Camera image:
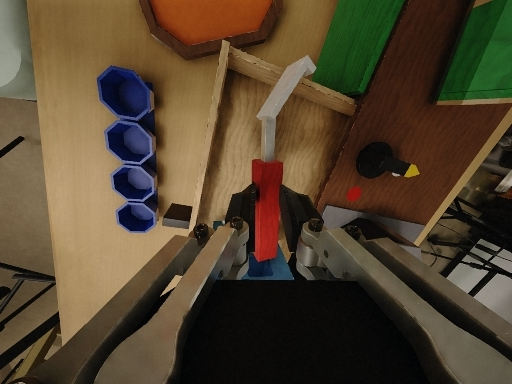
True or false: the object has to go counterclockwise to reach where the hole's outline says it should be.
False.

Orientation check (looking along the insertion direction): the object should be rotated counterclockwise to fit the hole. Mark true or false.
False

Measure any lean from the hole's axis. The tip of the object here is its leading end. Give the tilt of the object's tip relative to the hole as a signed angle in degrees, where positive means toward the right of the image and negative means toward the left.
+6°

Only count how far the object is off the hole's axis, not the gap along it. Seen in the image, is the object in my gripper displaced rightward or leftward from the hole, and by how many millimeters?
Rightward, 2.2 mm

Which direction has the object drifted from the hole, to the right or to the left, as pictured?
It has drifted to the right.

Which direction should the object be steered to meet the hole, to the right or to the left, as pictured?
It should be steered to the left.

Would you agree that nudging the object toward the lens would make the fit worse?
No

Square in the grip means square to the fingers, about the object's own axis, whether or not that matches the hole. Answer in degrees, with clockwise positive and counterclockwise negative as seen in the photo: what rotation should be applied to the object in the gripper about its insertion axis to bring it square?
+21°

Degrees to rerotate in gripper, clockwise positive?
+21°
